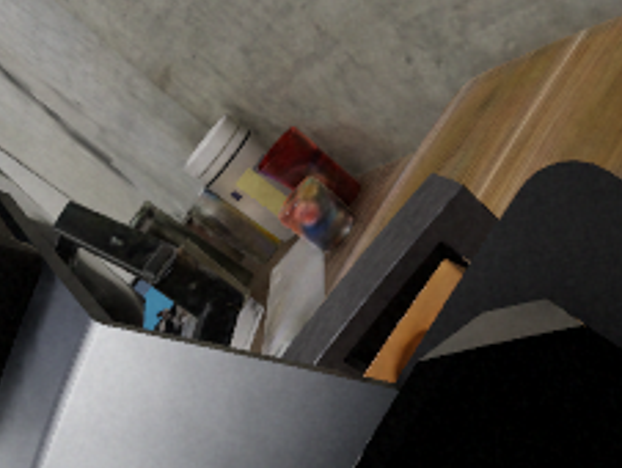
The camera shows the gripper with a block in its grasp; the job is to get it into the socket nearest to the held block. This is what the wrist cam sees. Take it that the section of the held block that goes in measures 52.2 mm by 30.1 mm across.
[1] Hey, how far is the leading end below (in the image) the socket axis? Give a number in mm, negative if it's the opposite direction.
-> -2.8
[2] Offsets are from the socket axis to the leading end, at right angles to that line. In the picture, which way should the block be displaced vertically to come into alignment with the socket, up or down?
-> Down
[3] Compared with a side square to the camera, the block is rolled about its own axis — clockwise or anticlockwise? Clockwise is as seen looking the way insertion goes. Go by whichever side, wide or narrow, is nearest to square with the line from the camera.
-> Anticlockwise
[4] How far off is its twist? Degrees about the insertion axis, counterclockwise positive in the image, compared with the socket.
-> +8
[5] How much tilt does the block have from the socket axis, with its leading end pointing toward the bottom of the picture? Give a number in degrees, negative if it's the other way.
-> -5
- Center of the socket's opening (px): (427, 325)
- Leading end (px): (436, 336)
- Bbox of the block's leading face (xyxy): [359, 252, 512, 411]
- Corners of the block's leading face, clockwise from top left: (447, 252), (512, 295), (427, 411), (359, 378)
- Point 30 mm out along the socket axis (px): (457, 353)
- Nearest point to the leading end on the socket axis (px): (445, 342)
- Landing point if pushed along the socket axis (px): (419, 319)
